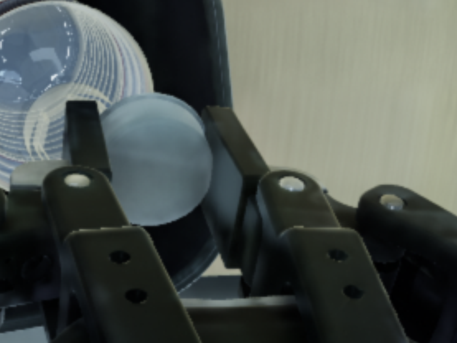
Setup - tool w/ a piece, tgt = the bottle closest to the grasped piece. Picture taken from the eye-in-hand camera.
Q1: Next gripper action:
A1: Swing the piece's tail end 6° right and 10° up in the image, pivoting on its leading end. Move the piece 12.9 mm left and 2.3 mm down in the image. Then push it straight on.

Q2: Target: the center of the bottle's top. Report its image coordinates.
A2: [80, 143]

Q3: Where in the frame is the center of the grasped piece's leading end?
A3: [146, 150]

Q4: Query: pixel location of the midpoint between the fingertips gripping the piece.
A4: [143, 141]

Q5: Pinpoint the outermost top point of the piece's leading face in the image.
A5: [150, 92]

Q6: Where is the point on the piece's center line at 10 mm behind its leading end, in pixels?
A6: [153, 170]

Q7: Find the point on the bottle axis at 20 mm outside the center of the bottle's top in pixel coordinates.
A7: [95, 167]

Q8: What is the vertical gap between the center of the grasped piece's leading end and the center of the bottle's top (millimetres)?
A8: 15.9 mm

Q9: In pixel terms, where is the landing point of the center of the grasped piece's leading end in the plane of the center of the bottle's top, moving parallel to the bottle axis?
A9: [130, 133]

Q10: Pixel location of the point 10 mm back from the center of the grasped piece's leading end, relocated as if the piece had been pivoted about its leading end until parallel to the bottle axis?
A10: [158, 163]
